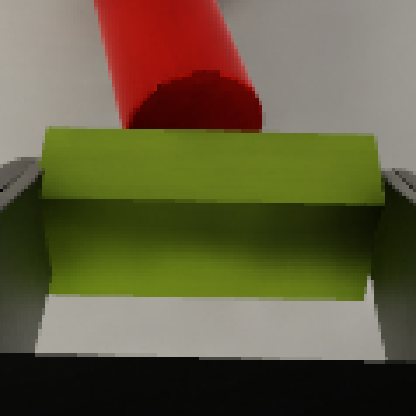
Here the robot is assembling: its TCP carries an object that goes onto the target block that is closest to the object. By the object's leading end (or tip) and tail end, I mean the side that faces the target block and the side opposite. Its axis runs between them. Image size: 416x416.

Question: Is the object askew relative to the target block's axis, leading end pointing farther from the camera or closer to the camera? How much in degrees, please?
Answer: closer, 7.5°
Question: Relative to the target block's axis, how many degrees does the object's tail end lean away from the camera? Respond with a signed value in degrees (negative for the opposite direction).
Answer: +7.5
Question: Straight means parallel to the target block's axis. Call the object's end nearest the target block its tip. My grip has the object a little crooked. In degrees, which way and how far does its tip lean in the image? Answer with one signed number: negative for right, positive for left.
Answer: -15.7°
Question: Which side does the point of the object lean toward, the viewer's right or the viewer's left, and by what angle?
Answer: The viewer's right, 15.7°
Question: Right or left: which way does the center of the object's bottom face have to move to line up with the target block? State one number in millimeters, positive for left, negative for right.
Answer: -0.3
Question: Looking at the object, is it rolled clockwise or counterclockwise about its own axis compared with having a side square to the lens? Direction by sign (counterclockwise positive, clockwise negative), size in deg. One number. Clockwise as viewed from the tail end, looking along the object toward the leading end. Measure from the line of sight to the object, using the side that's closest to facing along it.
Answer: -0.4
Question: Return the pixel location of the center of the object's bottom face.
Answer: (210, 181)
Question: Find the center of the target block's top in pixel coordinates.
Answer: (195, 130)
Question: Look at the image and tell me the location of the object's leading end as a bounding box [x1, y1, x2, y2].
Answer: [46, 125, 375, 231]
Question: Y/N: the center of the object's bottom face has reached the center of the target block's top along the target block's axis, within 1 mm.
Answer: no
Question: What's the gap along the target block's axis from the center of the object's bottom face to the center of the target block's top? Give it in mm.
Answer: 13.1 mm
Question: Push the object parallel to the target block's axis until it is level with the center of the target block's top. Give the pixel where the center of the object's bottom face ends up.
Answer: (193, 130)
